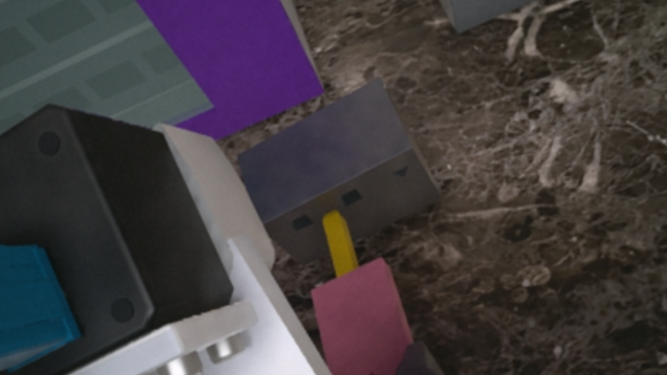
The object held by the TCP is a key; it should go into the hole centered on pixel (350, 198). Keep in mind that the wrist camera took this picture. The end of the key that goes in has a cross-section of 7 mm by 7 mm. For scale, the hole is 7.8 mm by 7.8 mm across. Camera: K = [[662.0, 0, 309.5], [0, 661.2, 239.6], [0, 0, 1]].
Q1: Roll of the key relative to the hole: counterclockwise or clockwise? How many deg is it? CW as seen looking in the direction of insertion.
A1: Hard to tell from this view: probably between 8 degrees clockwise and 25 degrees counterclockwise. I'd look again from closer, or from another side.
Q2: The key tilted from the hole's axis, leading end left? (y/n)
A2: No
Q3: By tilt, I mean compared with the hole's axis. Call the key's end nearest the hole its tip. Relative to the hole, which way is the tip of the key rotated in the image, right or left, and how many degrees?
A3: Right, 3 degrees
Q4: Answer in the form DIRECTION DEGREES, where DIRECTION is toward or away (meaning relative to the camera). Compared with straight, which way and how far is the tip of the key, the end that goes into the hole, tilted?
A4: away 9
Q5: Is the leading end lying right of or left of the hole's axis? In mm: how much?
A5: Left, 9 mm
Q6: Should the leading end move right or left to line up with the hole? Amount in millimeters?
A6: Right, 9 mm
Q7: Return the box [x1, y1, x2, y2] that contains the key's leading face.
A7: [322, 207, 342, 222]
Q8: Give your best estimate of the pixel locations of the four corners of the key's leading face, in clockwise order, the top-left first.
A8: x=322, y=214, x=335, y=207, x=342, y=216, x=329, y=222
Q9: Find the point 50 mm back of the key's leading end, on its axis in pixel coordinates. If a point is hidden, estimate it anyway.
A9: x=361, y=323
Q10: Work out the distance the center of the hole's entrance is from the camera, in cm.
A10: 25.4 cm
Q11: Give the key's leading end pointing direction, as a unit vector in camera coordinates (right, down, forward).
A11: [-0.17, -0.74, 0.65]
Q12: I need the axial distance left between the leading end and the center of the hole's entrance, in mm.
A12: 4 mm
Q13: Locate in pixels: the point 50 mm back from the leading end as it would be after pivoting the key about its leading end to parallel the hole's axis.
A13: x=373, y=331
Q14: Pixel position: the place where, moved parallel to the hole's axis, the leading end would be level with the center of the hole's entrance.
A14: x=330, y=207
